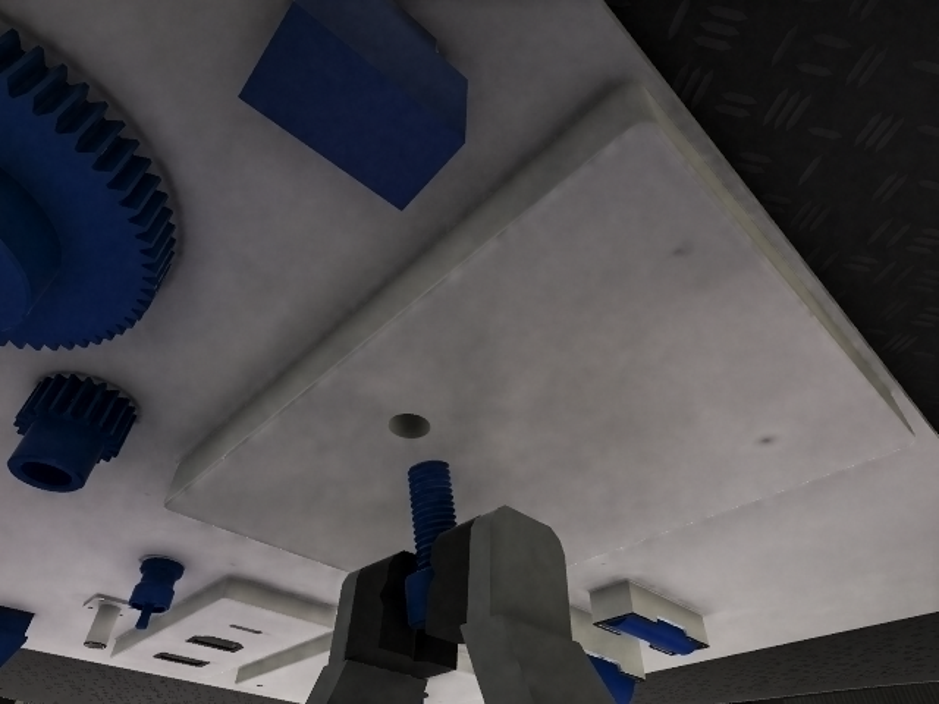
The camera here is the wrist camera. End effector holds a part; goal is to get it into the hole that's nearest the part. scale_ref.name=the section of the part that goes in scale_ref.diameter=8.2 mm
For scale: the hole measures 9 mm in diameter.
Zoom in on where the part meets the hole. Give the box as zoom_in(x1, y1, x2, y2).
zoom_in(340, 340, 550, 550)
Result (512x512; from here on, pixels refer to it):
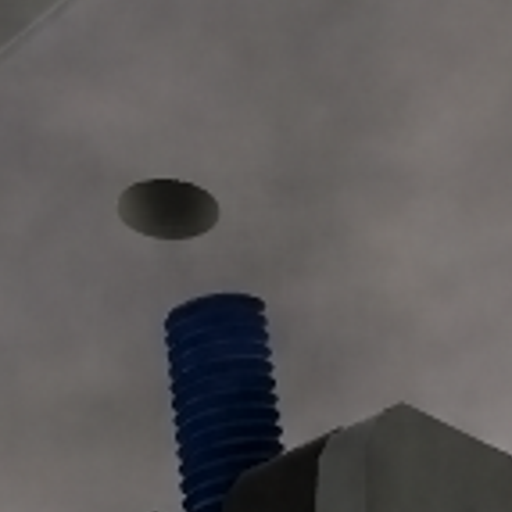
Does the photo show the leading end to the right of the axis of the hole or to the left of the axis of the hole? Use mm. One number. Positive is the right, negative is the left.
4.6
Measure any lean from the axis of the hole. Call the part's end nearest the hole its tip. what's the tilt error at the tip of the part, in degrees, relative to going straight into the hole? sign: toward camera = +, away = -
+10°
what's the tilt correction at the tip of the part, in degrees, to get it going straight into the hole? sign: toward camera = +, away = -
-10°
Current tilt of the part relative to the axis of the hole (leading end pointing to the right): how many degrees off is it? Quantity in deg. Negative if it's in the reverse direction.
-10
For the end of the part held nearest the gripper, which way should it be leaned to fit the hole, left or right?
left
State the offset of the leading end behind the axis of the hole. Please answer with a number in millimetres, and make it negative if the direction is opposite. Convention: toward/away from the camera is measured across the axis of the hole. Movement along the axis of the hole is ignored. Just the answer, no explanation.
-4.4
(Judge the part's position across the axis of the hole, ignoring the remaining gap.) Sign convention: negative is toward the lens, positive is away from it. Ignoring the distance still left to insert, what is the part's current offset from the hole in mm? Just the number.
-4.4
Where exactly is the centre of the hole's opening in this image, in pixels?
(167, 211)
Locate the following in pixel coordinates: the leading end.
(214, 311)
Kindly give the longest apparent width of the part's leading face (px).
102 px
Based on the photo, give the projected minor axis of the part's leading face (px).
37 px
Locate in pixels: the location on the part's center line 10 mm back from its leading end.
(229, 434)
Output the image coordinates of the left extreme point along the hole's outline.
(116, 207)
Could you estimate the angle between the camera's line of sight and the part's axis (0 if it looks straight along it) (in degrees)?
69°
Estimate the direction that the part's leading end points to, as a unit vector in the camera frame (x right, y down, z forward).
[-0.15, -0.84, 0.52]
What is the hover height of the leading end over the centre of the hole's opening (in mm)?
12.3 mm
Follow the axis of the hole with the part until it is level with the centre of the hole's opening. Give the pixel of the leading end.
(223, 186)
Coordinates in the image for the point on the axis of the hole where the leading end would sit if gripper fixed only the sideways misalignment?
(155, 334)
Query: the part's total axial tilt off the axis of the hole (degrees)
14°
